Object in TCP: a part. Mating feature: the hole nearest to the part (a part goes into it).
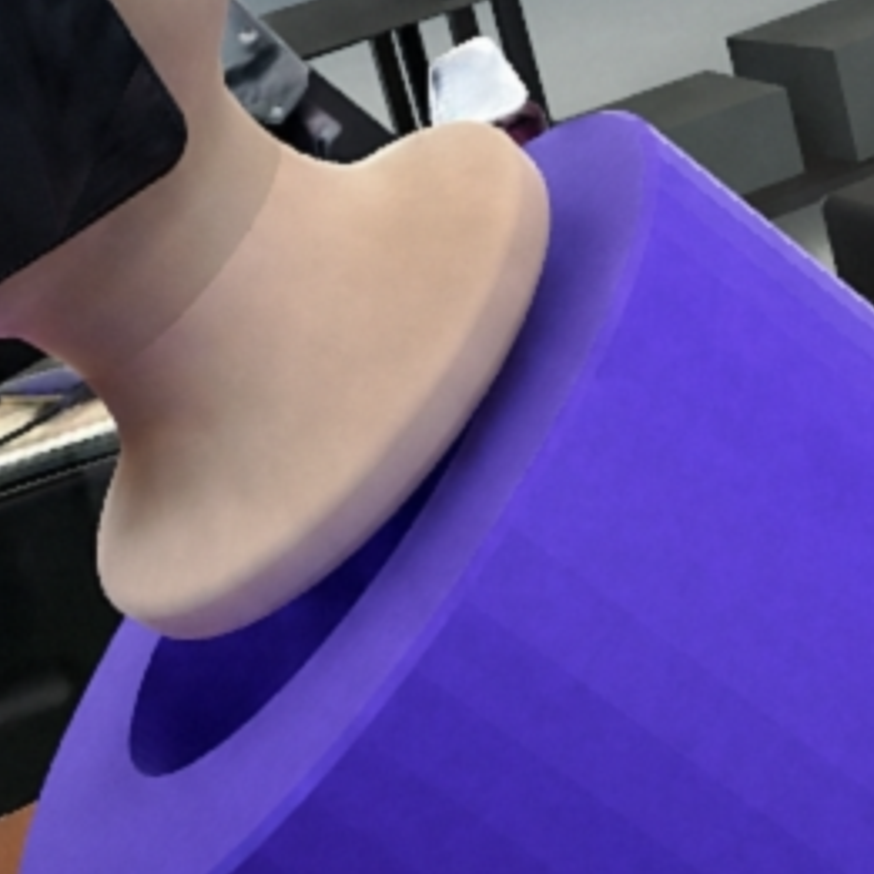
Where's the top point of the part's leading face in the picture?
[523, 157]
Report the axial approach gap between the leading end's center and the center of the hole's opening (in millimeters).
4
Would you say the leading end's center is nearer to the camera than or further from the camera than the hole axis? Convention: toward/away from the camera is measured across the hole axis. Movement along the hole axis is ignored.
nearer
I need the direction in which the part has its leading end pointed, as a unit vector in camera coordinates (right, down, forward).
[0.70, 0.62, 0.36]
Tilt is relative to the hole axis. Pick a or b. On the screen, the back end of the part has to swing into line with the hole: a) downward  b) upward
a
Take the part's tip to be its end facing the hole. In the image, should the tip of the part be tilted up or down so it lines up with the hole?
up
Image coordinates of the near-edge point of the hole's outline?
[386, 562]
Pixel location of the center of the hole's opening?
[318, 501]
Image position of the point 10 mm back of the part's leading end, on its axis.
[235, 301]
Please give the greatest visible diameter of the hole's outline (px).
632
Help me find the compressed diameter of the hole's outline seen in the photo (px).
157
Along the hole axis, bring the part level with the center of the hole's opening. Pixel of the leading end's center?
[390, 424]
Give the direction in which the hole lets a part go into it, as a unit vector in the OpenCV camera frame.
[0.77, 0.60, 0.22]
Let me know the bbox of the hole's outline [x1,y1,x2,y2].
[129, 255, 515, 774]
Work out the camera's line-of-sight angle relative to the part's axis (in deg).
68
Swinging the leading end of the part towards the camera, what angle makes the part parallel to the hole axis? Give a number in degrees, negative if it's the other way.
9
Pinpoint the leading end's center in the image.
[342, 388]
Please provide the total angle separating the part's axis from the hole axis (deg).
9
